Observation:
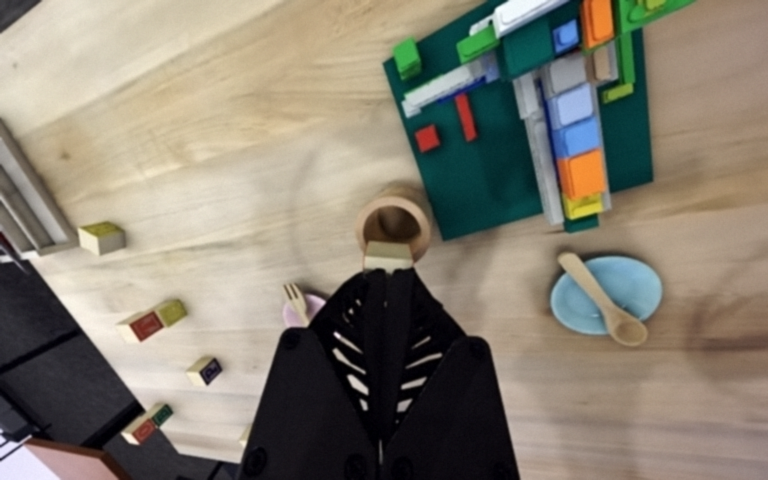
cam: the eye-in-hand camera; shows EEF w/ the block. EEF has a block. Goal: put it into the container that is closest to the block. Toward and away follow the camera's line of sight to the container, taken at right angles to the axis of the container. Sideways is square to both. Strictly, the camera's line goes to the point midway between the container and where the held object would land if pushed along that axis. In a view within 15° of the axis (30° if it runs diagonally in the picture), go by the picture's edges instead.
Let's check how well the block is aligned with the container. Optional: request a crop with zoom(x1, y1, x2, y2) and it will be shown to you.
zoom(290, 180, 470, 360)
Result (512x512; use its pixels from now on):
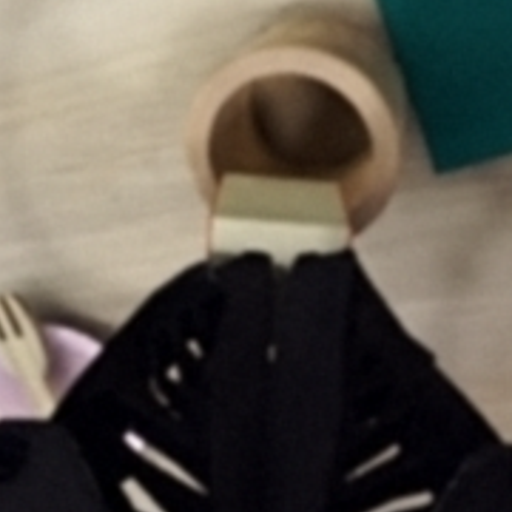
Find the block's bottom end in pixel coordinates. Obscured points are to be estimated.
[276, 230]
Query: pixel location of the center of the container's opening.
[288, 155]
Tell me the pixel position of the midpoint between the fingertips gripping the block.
[276, 246]
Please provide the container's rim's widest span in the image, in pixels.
168
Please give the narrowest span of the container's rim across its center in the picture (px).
154
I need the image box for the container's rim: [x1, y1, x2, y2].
[208, 72, 373, 230]
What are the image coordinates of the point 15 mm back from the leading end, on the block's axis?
[276, 256]
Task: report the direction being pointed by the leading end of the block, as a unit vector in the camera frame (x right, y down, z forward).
[0.02, -0.31, 0.95]
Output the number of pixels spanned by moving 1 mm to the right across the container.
3.8
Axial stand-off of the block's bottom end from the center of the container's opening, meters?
0.0122 m
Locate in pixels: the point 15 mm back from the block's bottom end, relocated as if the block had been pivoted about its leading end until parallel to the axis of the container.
[264, 258]
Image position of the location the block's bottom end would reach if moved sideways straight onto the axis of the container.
[279, 172]
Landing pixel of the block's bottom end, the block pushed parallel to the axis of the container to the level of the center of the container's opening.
[285, 211]
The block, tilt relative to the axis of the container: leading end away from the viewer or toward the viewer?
away
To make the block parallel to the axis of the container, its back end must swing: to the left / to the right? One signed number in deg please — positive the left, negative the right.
9
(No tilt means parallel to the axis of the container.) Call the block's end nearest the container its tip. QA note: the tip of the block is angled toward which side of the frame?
Left
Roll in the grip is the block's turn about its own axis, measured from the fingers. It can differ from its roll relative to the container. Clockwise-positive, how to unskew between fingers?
-2°
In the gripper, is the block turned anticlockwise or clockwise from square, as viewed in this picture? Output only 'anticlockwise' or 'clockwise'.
clockwise
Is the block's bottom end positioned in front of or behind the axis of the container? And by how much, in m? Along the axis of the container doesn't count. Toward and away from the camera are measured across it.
0.0150 m behind
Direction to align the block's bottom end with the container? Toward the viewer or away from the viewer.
toward
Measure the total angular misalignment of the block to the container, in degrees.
11
